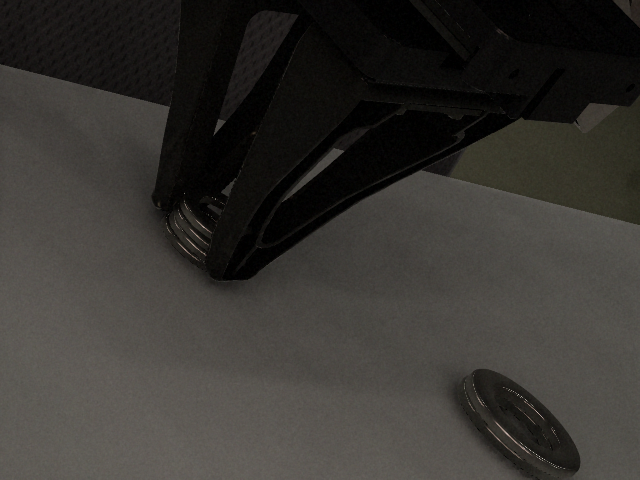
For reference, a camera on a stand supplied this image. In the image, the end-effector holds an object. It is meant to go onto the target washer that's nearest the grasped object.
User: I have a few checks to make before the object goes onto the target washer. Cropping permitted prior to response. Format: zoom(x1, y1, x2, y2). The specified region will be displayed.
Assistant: zoom(140, 180, 260, 300)
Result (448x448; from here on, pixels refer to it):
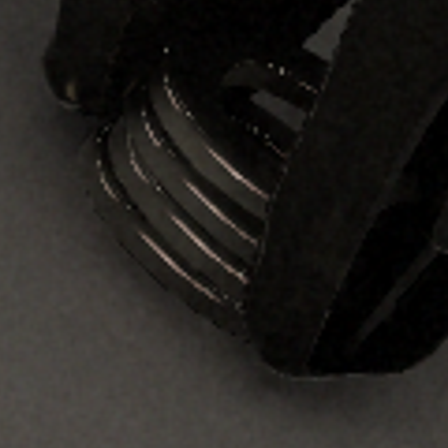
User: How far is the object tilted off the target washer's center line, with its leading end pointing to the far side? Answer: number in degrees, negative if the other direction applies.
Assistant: +7
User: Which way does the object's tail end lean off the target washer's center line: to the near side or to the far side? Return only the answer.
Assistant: near side
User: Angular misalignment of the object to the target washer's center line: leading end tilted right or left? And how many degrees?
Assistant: right, 4°
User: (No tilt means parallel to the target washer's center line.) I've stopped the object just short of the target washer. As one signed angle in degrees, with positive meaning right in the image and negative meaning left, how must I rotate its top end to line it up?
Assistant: 4°
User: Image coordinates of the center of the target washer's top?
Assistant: [269, 173]
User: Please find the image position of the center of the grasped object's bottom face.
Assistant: [284, 148]
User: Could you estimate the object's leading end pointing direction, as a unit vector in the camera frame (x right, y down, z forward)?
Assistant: [-0.54, 0.72, 0.44]
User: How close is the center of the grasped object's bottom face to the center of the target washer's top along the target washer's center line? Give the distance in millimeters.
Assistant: 2.0 mm
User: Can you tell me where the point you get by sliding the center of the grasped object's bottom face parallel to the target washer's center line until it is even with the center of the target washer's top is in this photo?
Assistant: [264, 172]
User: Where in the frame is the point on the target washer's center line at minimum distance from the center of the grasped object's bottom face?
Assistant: [289, 150]
